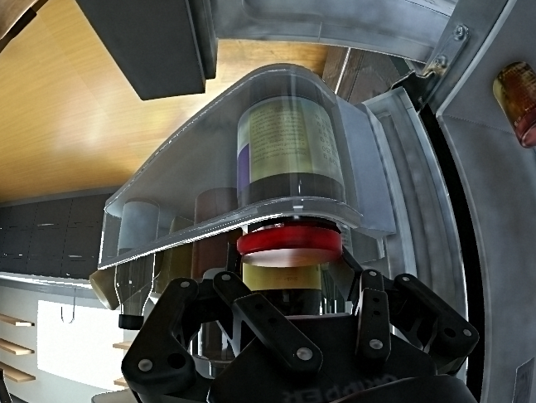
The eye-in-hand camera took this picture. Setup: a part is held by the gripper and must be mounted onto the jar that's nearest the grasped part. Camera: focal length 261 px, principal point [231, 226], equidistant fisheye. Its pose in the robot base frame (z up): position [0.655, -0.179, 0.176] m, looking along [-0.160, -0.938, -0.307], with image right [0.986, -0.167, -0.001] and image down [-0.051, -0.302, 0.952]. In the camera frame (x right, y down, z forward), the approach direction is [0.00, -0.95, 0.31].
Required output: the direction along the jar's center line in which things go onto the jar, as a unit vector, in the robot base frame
[0.00, 0.00, -1.00]

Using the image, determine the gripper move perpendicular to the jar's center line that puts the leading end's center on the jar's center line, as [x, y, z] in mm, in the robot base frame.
[2.8, 3.4, 0.0]

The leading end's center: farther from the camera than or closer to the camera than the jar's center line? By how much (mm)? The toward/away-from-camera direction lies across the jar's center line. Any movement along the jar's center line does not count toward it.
Unclear from this view: probably between 5.0 mm closer and 5.0 mm farther. A closer look or another angle would help.

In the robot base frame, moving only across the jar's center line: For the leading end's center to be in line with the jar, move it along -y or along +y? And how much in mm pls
Can't tell exactly from this view: somewhere between 3.0 mm -y and 7.0 mm +y. A closer look or another angle would help.

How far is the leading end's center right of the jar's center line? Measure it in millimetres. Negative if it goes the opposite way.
-3.1

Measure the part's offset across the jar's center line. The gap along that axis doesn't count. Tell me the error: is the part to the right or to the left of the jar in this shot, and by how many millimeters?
To the left, 3.1 millimeters

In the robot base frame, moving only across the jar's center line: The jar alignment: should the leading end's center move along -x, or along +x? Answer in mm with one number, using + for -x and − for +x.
-2.8

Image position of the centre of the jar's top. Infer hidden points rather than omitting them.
[294, 237]

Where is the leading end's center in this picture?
[289, 241]

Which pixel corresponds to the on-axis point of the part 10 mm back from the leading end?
[289, 257]

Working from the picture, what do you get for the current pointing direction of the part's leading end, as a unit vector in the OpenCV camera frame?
[0.02, -0.95, 0.30]

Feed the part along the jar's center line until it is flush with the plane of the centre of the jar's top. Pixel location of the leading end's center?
[289, 239]

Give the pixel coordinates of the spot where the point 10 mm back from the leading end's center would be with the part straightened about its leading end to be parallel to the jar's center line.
[290, 257]
